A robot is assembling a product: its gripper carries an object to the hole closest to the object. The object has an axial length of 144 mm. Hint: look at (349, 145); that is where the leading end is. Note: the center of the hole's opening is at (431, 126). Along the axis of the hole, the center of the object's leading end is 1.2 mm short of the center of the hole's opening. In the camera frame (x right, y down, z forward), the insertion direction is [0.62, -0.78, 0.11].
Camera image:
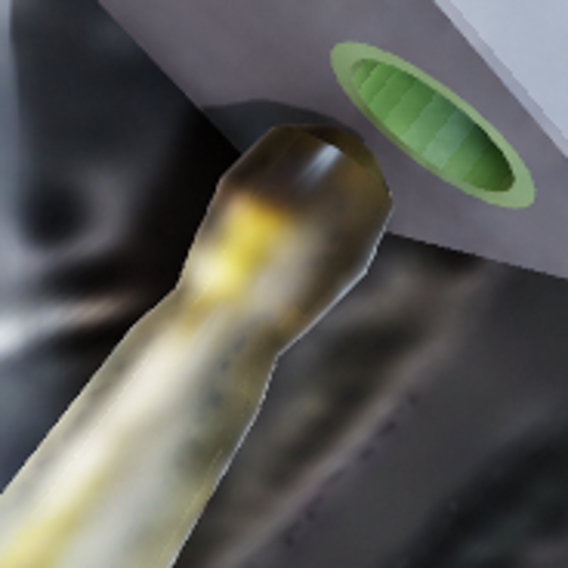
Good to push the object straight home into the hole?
Not yet. Swing the object's rear end 3° left, pivoting on its leading end. Shift the object 3.3 mm right and 9.7 mm toward the camera. Then slide it straight in.

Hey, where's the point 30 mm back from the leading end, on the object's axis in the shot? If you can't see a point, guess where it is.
(85, 527)

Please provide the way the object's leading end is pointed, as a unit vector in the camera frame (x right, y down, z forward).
[0.57, -0.82, 0.10]

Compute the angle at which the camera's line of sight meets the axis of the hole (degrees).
72°

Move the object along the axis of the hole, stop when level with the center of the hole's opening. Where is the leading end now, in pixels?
(360, 131)
